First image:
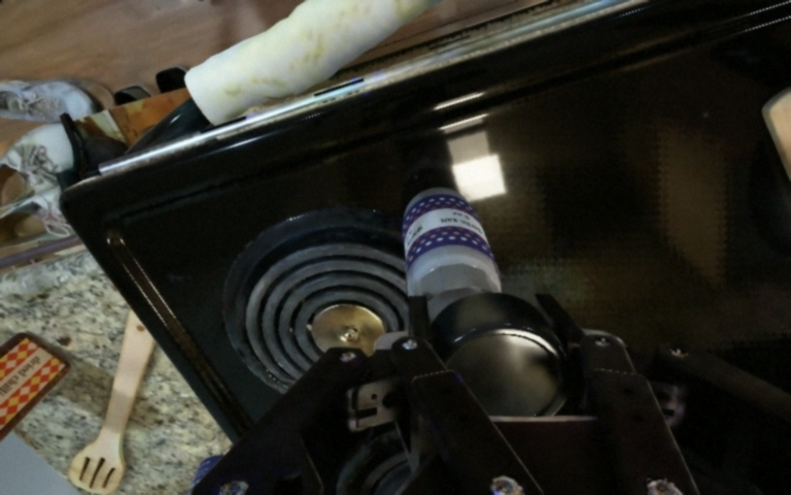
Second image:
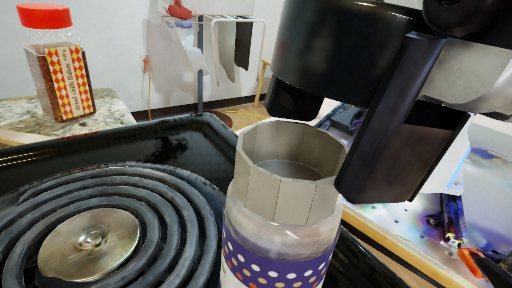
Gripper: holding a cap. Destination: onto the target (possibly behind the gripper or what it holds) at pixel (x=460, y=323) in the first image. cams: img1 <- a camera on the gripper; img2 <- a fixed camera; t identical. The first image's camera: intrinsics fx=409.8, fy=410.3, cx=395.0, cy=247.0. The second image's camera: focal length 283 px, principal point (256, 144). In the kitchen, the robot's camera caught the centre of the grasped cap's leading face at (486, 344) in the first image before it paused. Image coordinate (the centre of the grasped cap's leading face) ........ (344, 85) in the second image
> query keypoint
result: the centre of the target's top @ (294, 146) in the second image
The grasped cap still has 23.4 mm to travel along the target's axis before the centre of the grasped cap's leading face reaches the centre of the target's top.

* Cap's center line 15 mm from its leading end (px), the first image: (495, 372)
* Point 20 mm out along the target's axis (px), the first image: (468, 356)
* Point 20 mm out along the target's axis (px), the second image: (305, 90)
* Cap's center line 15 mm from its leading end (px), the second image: (363, 31)
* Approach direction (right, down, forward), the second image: [-0.10, 0.85, 0.52]
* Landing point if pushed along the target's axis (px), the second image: (325, 153)
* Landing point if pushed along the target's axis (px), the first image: (475, 306)
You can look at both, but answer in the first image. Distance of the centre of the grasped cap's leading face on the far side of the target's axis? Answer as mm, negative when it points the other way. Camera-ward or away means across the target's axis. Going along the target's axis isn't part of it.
-7
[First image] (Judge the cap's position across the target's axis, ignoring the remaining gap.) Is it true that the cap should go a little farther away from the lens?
Yes
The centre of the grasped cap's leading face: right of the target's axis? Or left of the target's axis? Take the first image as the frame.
Right
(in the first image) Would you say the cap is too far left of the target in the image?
No
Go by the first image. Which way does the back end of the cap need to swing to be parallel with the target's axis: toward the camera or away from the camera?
Away
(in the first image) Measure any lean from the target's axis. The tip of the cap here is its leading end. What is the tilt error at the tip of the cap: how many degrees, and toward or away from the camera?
5.8° away from the camera
